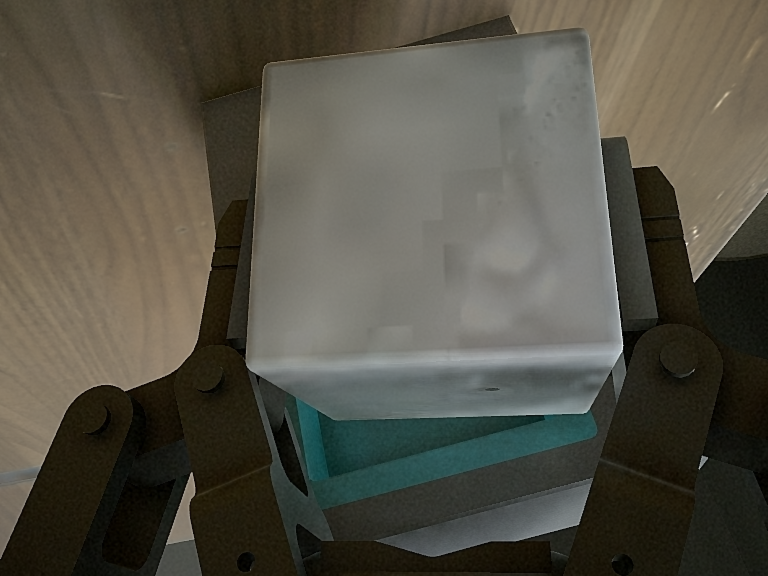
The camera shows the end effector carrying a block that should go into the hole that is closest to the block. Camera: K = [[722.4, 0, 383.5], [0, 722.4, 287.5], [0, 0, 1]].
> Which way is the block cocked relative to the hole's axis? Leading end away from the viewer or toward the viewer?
Away

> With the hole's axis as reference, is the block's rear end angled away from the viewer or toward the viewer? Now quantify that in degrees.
Toward, 10 deg

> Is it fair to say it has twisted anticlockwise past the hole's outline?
No

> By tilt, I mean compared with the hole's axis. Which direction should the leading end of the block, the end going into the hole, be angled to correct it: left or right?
left

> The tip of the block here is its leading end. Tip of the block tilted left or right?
Right
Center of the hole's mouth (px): (405, 337)
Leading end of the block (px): (452, 296)
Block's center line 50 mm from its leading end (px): (424, 200)
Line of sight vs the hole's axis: 27 deg
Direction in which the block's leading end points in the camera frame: [0.18, 0.31, 0.93]
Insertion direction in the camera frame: [0.16, 0.49, 0.86]
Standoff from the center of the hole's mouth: 16.4 mm
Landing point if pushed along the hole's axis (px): (458, 329)
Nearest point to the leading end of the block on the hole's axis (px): (395, 306)
